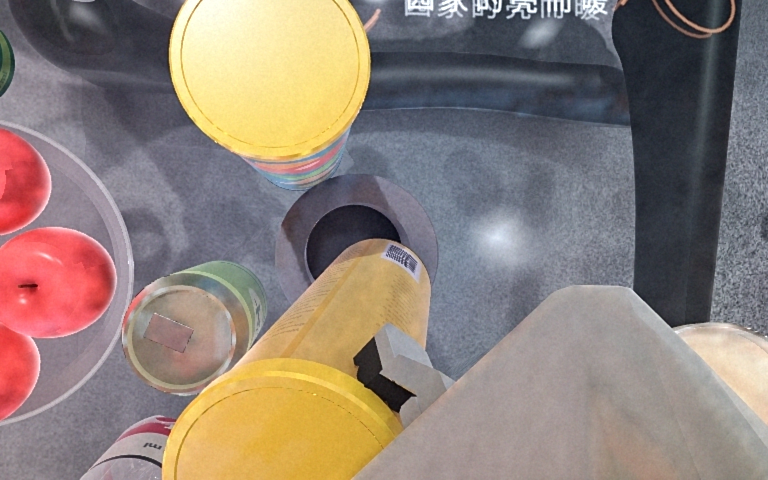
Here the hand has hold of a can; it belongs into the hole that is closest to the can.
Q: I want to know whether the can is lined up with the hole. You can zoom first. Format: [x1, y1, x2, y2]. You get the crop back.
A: [270, 70, 680, 480]
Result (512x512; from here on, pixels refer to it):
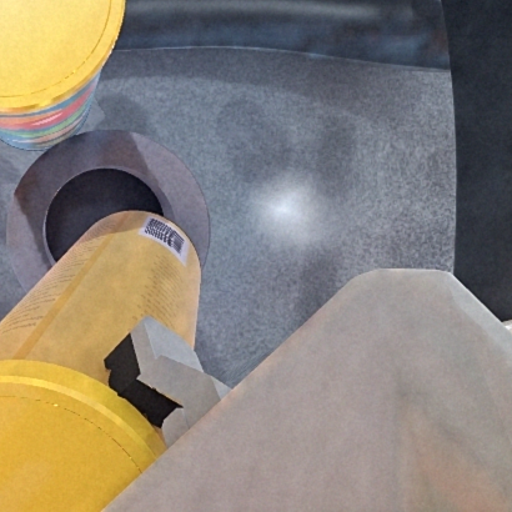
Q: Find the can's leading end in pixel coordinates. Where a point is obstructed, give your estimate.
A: (136, 273)
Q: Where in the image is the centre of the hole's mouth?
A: (110, 232)
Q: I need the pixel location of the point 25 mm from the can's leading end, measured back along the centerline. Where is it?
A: (129, 287)
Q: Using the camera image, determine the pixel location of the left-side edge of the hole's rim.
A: (43, 232)
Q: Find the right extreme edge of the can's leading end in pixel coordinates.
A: (201, 276)
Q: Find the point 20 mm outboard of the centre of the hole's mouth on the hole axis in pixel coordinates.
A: (113, 234)
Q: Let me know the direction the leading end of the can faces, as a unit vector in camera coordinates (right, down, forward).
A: [0.12, -0.19, 0.98]
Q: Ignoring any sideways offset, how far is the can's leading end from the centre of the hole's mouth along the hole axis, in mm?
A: Can't tell exactly from nearly end-on: roughly 0 to 26 mm. A side view would settle it.
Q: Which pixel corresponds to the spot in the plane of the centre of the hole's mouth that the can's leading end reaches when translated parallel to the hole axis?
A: (133, 270)
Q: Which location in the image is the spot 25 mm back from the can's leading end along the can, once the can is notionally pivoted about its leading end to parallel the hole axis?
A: (141, 279)
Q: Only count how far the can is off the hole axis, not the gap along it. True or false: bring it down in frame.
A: False
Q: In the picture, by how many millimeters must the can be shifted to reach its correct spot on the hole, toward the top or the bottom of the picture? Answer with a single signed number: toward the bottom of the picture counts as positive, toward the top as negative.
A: -21 mm
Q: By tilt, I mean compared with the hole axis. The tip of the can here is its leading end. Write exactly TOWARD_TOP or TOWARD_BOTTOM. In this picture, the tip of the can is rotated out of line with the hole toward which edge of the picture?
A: TOWARD_TOP
